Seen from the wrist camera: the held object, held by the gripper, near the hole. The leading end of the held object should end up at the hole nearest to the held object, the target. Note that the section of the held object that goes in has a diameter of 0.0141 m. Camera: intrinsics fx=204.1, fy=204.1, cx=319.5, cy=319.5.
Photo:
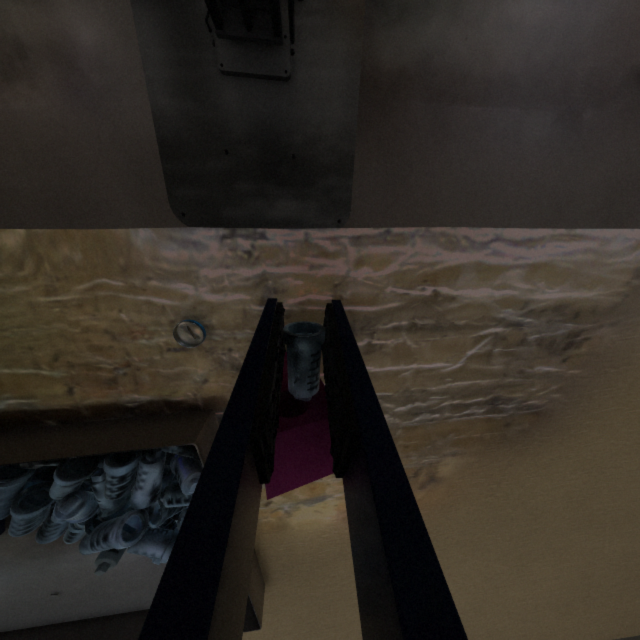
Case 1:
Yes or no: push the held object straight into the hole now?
No. Shift the held object 6 mm left and 2 mm to the near side. Then guide it straight in.
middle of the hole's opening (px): [290, 402]
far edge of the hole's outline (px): [291, 389]
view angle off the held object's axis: 50°
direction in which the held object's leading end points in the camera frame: [-0.03, 0.94, 0.33]
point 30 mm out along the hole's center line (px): [288, 341]
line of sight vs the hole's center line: 49°
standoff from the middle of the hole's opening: 1 mm
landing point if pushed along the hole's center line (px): [303, 398]
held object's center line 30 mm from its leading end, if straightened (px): [303, 335]
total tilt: 1°
